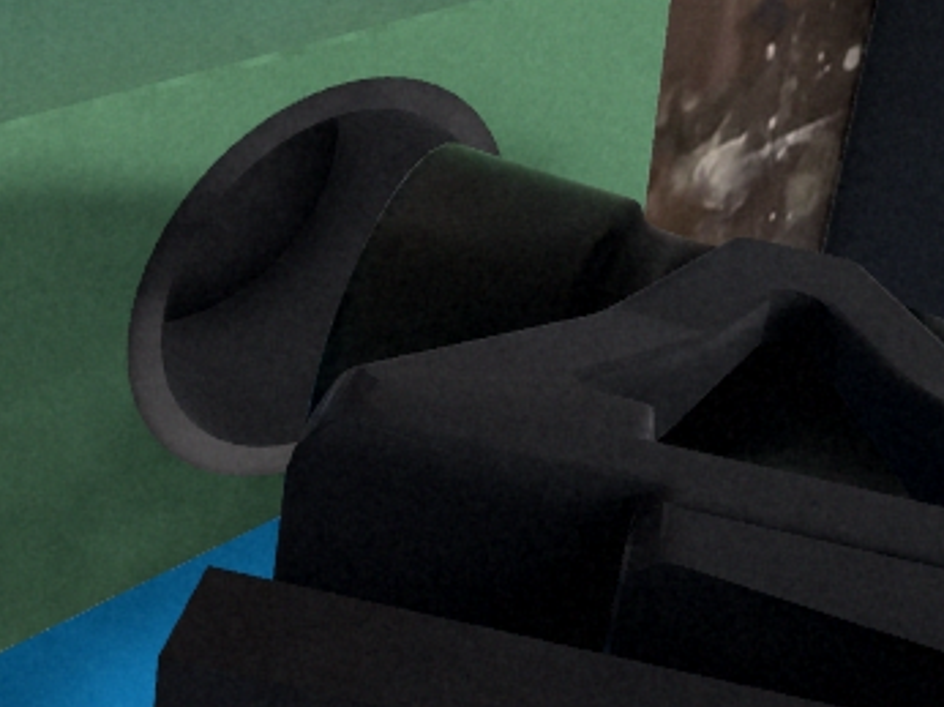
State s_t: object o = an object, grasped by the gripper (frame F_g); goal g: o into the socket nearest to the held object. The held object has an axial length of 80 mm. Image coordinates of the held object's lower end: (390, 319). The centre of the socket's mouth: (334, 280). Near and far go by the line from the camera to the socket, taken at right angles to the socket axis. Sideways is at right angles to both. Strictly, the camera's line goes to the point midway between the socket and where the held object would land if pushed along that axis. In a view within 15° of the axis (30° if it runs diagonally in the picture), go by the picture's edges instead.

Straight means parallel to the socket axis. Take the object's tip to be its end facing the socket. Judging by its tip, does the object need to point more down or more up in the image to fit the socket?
up

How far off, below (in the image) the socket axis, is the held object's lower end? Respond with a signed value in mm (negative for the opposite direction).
-0.4

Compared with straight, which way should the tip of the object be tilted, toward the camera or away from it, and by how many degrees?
Away from the camera, 24°

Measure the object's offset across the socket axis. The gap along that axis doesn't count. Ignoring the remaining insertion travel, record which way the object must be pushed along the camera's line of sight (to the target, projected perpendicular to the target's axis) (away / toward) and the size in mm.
Away, 3.7 mm

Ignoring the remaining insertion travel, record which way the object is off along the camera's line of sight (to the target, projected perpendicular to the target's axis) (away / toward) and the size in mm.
Toward, 3.7 mm

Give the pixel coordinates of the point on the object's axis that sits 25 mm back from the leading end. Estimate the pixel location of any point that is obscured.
(593, 389)

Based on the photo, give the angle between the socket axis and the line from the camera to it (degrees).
47

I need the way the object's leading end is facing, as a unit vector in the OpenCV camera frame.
[-0.94, -0.29, 0.17]

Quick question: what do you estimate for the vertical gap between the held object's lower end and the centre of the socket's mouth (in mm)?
14.2

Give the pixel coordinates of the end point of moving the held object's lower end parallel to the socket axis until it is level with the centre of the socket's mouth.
(319, 265)
